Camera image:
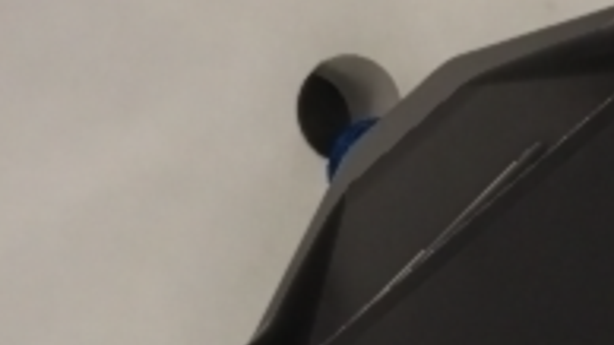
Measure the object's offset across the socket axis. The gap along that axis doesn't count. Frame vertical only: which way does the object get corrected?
Toward the top
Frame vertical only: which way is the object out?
Toward the bottom
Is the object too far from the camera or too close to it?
Too close to the camera, by 1.4 mm.
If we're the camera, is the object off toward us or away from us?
toward us
